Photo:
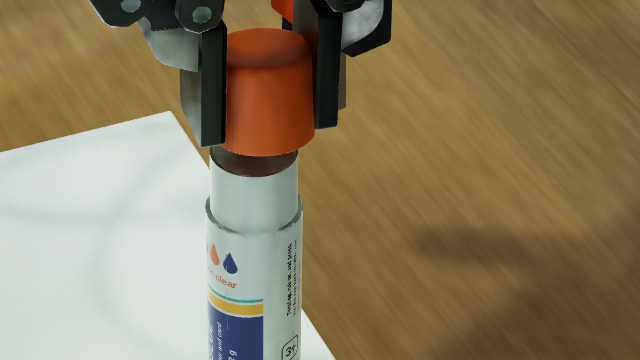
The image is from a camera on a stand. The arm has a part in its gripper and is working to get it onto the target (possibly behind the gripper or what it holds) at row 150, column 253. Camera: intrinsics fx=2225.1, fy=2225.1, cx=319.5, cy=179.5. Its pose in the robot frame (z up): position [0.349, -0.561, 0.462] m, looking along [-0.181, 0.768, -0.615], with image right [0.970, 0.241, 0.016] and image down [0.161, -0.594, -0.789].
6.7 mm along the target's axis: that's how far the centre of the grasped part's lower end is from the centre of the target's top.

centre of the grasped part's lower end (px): (263, 132)
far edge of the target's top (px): (254, 123)
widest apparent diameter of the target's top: 88 px
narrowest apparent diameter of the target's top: 53 px
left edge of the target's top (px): (209, 150)
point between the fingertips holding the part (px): (257, 118)
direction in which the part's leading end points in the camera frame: [0.02, 0.88, 0.48]
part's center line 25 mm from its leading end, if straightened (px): (263, 56)
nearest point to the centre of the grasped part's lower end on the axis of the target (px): (253, 130)
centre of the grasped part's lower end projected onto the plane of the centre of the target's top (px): (263, 152)
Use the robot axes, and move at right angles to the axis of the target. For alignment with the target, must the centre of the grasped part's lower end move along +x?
no
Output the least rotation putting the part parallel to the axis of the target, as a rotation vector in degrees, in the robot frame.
[9, 4, 0]
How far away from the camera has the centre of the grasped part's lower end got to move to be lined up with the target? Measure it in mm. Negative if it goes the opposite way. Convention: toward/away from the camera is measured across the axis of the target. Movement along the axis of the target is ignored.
1.1
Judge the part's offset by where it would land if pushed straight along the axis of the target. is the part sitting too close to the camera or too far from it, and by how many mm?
too close to the camera, 1.1 mm
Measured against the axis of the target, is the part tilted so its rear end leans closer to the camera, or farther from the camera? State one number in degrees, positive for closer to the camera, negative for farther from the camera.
-9
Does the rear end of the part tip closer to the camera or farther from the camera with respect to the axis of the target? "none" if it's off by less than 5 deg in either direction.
farther
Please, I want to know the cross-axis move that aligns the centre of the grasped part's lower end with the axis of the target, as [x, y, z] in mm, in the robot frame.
[-2.9, 0.4, 0.0]
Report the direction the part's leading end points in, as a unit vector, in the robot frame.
[0.08, -0.15, -0.99]
